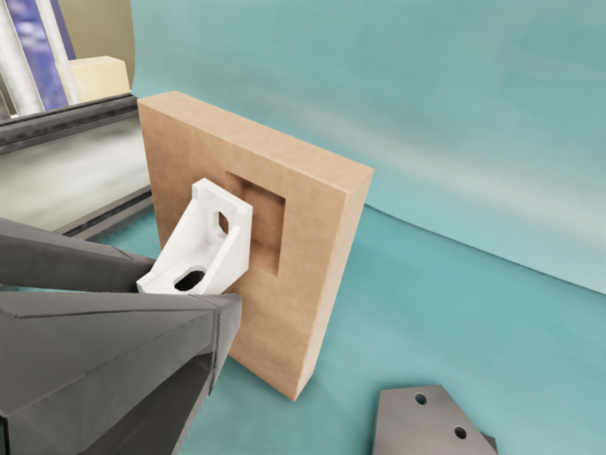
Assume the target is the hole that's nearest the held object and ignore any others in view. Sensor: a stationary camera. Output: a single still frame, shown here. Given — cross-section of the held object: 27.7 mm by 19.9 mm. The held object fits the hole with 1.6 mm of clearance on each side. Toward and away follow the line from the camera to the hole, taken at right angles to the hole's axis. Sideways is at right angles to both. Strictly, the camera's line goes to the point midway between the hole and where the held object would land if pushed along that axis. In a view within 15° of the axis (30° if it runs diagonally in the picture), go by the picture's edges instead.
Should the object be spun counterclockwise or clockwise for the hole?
Counterclockwise

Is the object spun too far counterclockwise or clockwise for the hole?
Clockwise

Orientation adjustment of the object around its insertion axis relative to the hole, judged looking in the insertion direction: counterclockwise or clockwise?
counterclockwise

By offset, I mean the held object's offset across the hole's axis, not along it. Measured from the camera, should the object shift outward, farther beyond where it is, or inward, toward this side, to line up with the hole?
Inward

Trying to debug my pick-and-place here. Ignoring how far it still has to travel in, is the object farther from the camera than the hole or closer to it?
Farther

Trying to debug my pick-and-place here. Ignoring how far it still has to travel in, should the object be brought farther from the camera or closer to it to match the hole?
Closer

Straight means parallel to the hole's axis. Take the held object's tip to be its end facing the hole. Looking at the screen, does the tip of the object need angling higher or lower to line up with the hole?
Lower

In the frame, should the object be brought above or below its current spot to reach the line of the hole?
Below

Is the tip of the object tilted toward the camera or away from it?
toward

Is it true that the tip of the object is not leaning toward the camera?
No

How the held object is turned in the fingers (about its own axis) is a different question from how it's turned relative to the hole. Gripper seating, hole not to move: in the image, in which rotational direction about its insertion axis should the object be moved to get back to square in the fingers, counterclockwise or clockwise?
Counterclockwise

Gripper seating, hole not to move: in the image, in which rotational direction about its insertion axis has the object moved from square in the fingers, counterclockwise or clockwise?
Clockwise

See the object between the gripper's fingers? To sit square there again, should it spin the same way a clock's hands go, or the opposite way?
It should spin the opposite way to a clock's hands, by 12.8°.
